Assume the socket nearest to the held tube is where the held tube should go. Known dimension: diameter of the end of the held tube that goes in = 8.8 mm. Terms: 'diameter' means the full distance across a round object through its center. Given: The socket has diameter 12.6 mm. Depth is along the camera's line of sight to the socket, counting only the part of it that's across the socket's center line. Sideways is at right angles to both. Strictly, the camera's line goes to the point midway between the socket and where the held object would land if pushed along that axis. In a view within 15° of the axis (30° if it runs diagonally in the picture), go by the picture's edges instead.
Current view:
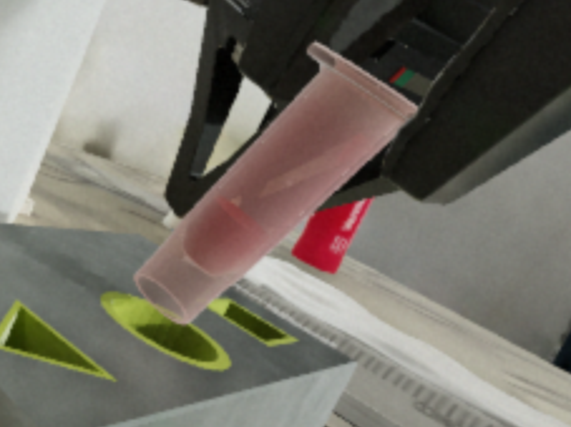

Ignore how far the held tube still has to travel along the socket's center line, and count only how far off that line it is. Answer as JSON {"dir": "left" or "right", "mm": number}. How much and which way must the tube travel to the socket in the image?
{"dir": "right", "mm": 1.6}
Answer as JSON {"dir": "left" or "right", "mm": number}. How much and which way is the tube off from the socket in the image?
{"dir": "left", "mm": 1.6}
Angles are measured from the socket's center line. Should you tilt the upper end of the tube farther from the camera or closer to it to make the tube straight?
farther
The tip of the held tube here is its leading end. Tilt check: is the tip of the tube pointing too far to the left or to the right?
left
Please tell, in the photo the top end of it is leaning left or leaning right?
right
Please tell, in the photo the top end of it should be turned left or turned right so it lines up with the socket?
left
